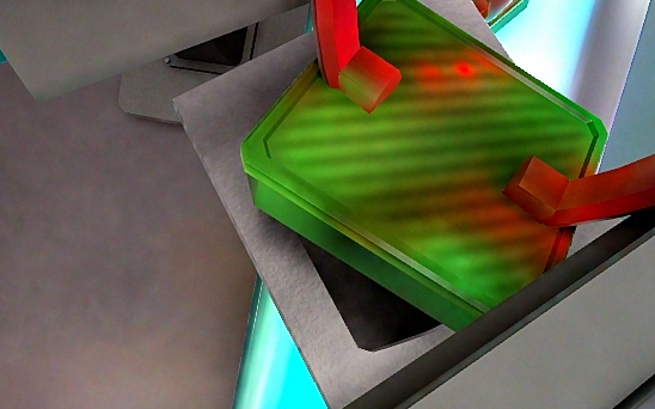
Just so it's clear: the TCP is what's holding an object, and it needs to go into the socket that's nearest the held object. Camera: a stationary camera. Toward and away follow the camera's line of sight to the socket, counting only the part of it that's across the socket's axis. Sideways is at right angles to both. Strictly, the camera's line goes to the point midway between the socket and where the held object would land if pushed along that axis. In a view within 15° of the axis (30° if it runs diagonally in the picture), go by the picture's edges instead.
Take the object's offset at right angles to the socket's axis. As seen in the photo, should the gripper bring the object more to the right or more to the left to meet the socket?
It should bring it more to the left.
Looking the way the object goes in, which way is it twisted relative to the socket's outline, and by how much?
Counterclockwise, 31°
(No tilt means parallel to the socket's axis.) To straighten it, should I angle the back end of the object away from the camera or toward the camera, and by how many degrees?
Toward the camera, 14 degrees
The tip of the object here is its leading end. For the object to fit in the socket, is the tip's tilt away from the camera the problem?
No
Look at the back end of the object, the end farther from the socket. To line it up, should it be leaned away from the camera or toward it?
Toward it
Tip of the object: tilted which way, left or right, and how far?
9° to the left
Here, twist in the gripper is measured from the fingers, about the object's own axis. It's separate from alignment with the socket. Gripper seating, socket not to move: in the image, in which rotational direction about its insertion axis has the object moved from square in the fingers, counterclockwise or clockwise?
Counterclockwise
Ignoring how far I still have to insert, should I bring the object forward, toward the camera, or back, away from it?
I should bring it back.
